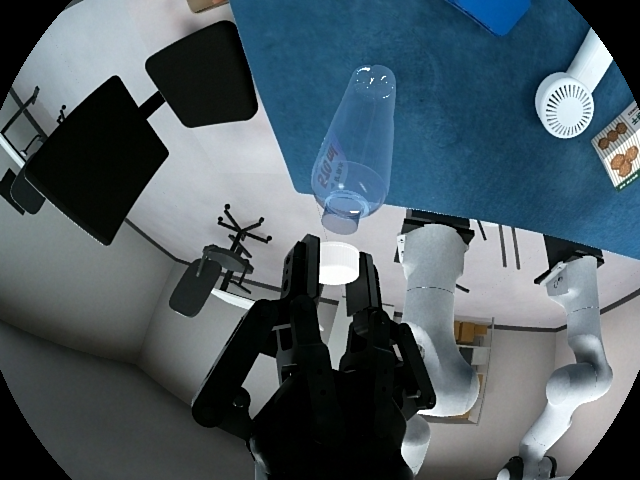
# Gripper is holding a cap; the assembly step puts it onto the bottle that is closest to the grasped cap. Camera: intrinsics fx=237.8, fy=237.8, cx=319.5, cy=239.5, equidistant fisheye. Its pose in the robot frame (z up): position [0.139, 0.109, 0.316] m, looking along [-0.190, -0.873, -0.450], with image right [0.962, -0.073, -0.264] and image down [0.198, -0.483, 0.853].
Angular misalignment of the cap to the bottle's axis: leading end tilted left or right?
Left
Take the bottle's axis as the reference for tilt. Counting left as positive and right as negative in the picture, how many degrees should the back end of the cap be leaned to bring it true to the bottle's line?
12°
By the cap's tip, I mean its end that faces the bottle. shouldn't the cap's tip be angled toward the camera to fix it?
yes
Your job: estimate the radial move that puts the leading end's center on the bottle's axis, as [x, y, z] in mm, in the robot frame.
[0.5, 0.3, 0.0]
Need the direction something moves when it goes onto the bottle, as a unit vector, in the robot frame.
[0.00, 0.00, -1.00]
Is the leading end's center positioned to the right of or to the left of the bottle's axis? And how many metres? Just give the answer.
Left, 0.0005 m
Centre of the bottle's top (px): (346, 208)
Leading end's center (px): (333, 254)
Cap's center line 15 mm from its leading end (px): (332, 276)
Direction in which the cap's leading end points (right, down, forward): [0.05, -0.87, 0.50]
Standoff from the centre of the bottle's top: 0.0354 m
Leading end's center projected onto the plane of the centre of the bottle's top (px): (345, 208)
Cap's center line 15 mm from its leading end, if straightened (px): (327, 276)
